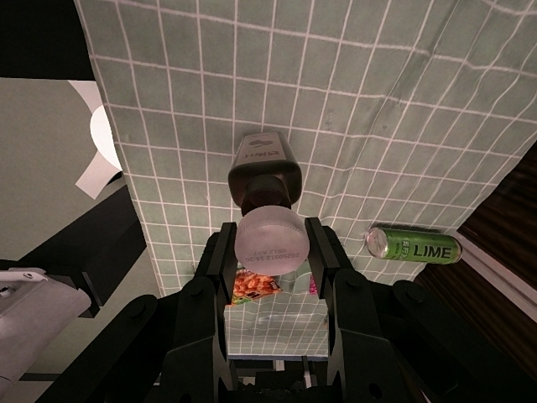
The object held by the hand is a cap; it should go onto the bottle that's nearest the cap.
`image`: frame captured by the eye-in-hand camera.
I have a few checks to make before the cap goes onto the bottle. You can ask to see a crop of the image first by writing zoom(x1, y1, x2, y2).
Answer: zoom(200, 160, 330, 290)
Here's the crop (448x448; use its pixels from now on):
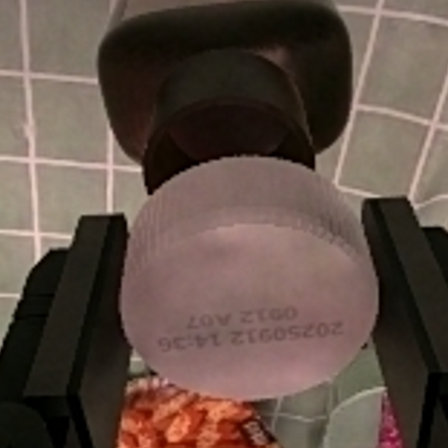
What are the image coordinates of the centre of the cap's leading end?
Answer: [246, 253]
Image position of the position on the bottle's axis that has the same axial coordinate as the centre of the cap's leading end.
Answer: [231, 235]
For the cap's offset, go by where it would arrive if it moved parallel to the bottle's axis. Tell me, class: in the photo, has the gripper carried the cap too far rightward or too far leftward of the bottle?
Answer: It has carried it too far rightward.
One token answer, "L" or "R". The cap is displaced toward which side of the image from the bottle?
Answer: R
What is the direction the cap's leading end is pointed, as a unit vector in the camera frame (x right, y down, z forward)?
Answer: [-0.02, -0.53, 0.85]
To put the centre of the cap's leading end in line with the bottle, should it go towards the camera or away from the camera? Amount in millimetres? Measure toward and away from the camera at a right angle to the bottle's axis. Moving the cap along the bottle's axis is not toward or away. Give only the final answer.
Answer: Towards, 4.2 mm
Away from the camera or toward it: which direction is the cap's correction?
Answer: Toward the camera.
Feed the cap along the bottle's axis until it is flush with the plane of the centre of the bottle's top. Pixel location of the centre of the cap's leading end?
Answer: [243, 190]
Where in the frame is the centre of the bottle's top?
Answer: [229, 173]
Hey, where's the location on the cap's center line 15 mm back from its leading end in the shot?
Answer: [250, 318]
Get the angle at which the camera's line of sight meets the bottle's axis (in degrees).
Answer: 35 degrees
